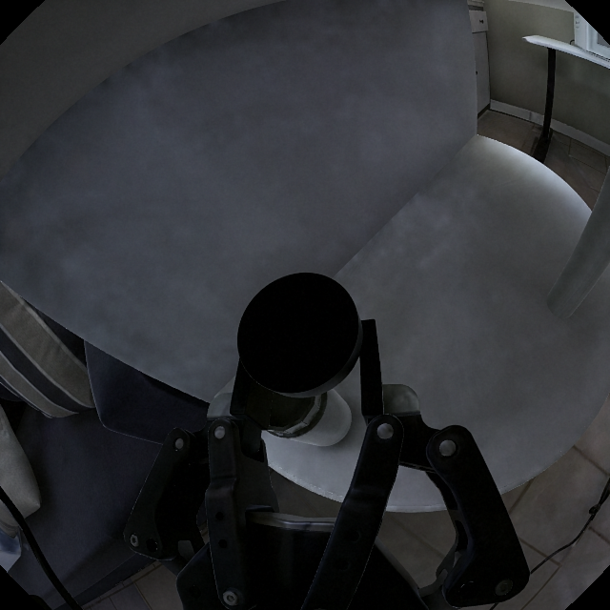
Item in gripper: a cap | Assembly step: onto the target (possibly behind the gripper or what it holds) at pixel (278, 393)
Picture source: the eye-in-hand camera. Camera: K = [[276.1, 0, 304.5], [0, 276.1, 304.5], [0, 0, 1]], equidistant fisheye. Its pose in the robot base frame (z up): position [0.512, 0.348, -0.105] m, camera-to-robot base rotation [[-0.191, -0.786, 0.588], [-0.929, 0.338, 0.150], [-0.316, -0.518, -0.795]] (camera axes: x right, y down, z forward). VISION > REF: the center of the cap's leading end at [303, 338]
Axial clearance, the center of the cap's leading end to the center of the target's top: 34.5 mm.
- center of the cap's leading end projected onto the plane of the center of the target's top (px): [326, 367]

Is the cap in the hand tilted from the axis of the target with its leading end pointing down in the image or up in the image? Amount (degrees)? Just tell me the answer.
up, 5°

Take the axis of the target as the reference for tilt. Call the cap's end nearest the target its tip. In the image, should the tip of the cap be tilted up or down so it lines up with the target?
down
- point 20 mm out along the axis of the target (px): [260, 381]

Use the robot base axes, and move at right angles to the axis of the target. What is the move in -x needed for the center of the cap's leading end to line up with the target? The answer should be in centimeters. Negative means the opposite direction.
0.55
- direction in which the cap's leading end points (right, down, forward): [0.31, 0.45, 0.84]

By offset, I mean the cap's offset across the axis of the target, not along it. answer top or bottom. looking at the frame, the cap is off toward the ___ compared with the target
top

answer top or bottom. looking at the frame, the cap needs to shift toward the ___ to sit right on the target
bottom
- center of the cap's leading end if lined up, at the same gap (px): [244, 371]

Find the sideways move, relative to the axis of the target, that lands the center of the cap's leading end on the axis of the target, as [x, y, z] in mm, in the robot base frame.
[-5.5, 26.4, 0.0]

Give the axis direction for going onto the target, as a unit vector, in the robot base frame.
[0.00, 0.00, -1.00]
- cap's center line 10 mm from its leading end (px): [294, 328]

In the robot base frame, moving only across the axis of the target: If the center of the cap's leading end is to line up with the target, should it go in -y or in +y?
+y
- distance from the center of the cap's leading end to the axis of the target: 2.69 cm
